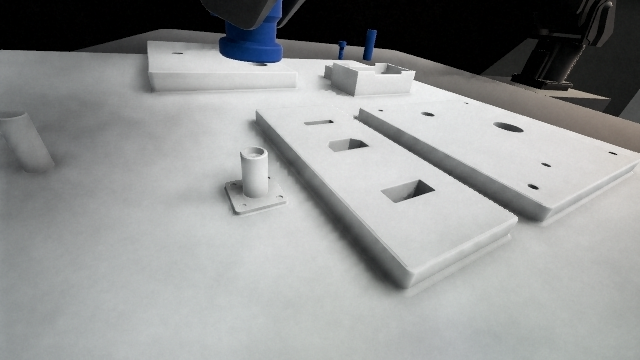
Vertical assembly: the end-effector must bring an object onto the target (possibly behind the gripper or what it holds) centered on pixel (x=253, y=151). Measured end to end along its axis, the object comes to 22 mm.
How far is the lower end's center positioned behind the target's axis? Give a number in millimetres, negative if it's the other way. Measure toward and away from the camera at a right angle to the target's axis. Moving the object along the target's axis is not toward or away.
-4
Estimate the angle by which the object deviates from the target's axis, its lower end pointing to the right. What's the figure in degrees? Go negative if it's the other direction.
-1.4
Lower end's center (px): (251, 57)
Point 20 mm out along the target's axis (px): (251, 85)
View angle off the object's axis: 81.1 degrees
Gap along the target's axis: 27 mm
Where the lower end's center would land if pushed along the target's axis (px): (255, 157)
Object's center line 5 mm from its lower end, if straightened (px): (250, 33)
